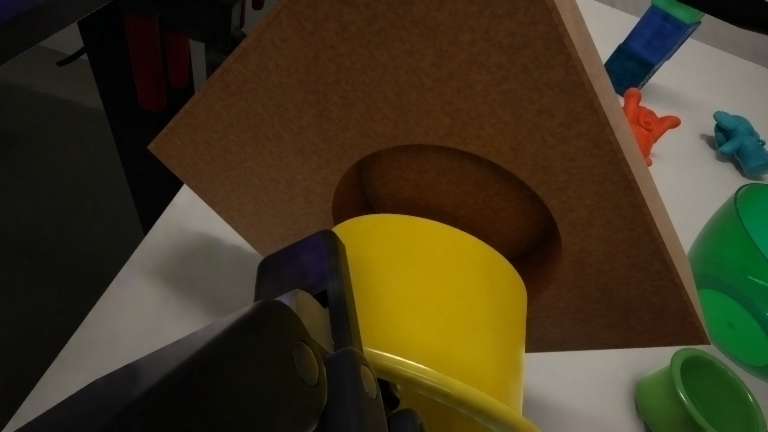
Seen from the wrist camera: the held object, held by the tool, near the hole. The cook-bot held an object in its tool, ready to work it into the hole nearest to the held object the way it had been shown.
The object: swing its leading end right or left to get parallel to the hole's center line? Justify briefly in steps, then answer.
Leading end at [419, 277]
30 mm back along its center line: [395, 361]
If it were straight, that would be at [390, 355]
The difference has a component of 6.5 px right
At about 3.43 px/mm, that's 6.5 / 3.43 = 1.9 mm
Its back end leans asin(1.9 / 30) = 4° that way, so its leading end points left
Answer: Right

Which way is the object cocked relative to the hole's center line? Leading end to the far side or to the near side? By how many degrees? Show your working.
If it were straight, the object would be seen about 53° from end-on
It's seen about 60° from end-on
Its back end leans 60 - 53 = 7° to the far side, so its leading end points to the near side
Answer: 7° to the near side

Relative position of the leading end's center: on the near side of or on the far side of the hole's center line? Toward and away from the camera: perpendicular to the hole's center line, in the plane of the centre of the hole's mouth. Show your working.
Leading end at [419, 277], hole at [436, 243]
Gap along the axis ≈ 7.4 mm
Pushed straight in, it lands at [425, 261]
Its miss has a component of 20.0 px to the far side
Scale that way ≈ 1.87 px/mm
Offset = 20.0 / 1.87 = 10.7 mm
Answer: Far side
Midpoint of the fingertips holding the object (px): [316, 270]
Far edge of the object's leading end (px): [405, 315]
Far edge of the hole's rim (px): [414, 303]
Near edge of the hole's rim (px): [470, 152]
